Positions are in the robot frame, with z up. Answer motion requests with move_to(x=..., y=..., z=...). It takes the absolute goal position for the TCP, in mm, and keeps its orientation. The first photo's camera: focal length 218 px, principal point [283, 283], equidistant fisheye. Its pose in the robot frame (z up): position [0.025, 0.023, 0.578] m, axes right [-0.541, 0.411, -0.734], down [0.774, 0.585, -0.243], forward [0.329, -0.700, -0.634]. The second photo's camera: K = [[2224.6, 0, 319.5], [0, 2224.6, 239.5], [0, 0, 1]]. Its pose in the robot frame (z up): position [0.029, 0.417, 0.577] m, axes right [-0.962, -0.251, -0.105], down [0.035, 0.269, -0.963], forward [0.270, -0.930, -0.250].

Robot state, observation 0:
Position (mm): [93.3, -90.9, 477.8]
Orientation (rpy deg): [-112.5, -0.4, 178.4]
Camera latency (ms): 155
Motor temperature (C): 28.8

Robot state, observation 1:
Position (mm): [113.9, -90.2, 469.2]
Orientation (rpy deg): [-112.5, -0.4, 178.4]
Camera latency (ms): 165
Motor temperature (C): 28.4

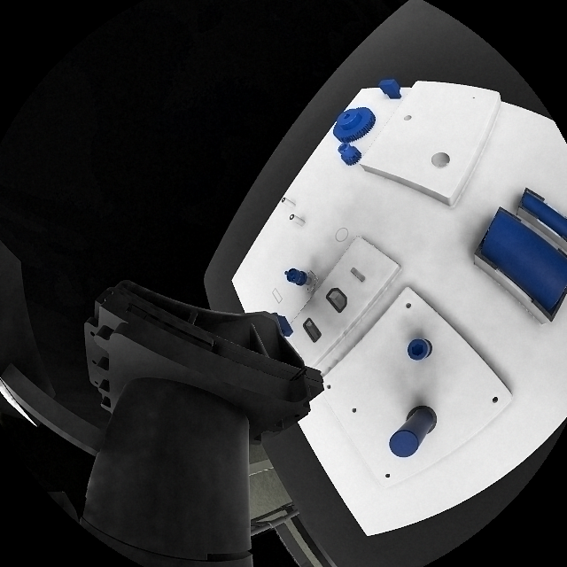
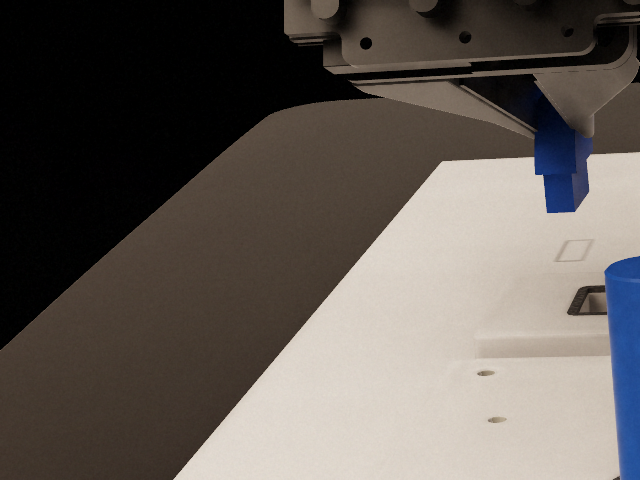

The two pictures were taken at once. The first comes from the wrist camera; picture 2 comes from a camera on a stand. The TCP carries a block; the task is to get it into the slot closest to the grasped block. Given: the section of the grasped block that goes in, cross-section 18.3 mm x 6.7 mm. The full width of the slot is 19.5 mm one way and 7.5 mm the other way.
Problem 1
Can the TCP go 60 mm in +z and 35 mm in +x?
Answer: move_to(x=148.9, y=-90.2, z=529.2)
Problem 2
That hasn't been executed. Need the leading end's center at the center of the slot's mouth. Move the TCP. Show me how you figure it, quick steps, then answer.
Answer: Now at [113.9, -90.2, 469.2]
Move by [-6.3, 7.5, -21.9]
x: 113.9 - 6.3 = 107.6
y: -90.2 + 7.5 = -82.7
z: 469.2 - 21.9 = 447.3
Answer: move_to(x=107.6, y=-82.7, z=447.3)
